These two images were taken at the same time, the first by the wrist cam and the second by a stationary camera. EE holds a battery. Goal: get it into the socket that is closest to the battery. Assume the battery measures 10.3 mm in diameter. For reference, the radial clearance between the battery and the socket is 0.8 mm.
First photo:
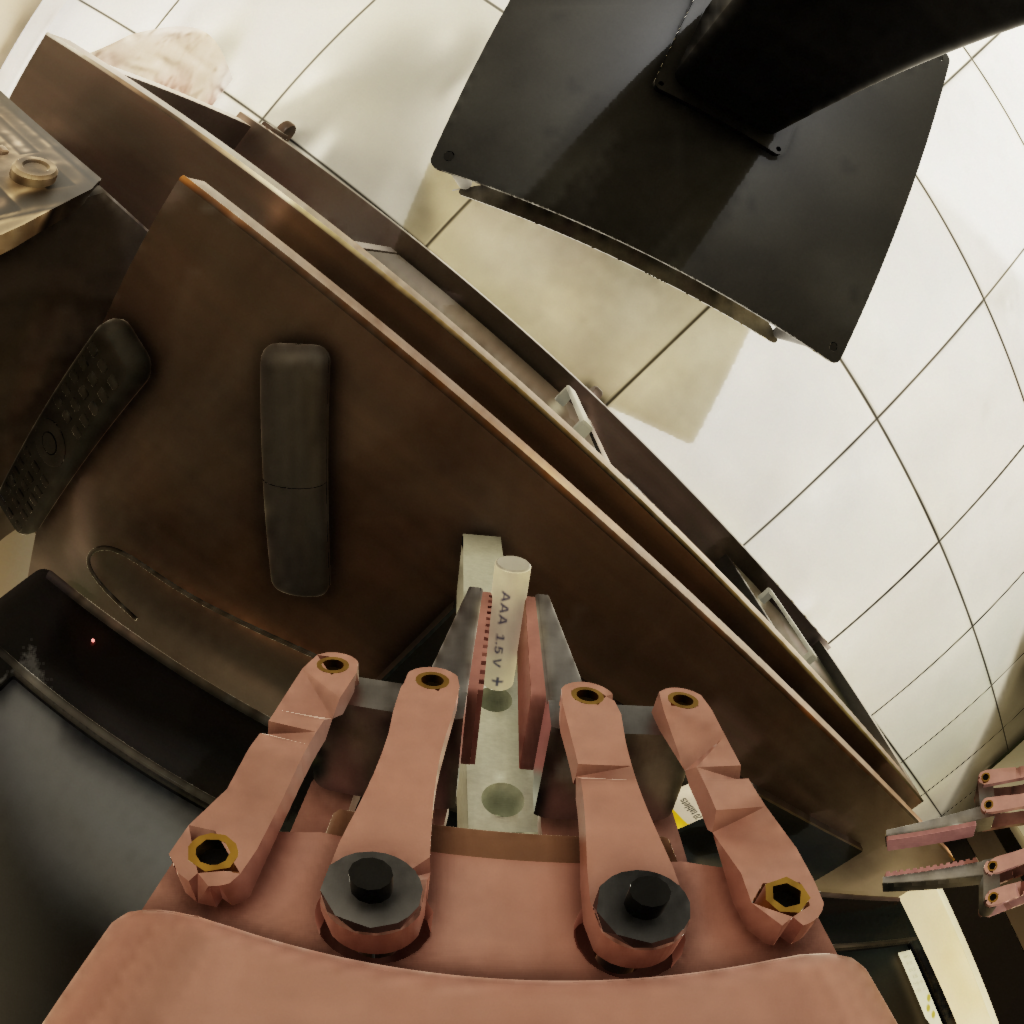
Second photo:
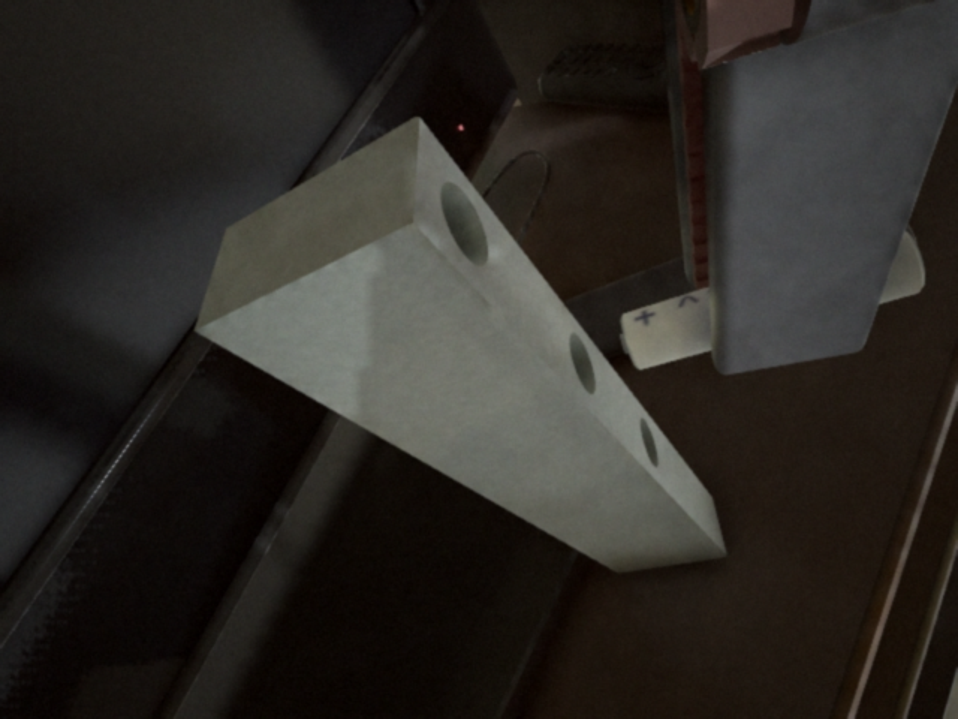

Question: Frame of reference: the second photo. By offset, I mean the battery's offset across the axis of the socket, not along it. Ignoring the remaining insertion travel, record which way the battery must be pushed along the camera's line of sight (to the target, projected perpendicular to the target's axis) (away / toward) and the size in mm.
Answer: Away, 1 mm
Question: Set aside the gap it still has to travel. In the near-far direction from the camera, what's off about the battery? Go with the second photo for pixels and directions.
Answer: It's too near the camera.
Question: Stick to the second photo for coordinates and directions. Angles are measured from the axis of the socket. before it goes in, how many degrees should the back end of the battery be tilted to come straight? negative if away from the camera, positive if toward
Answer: +3°
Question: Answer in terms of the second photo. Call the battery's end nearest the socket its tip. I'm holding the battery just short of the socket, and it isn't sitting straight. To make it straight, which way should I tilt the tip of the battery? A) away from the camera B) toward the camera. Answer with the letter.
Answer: A
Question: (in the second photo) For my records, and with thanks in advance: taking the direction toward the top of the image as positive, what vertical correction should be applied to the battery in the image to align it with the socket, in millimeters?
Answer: -1 mm
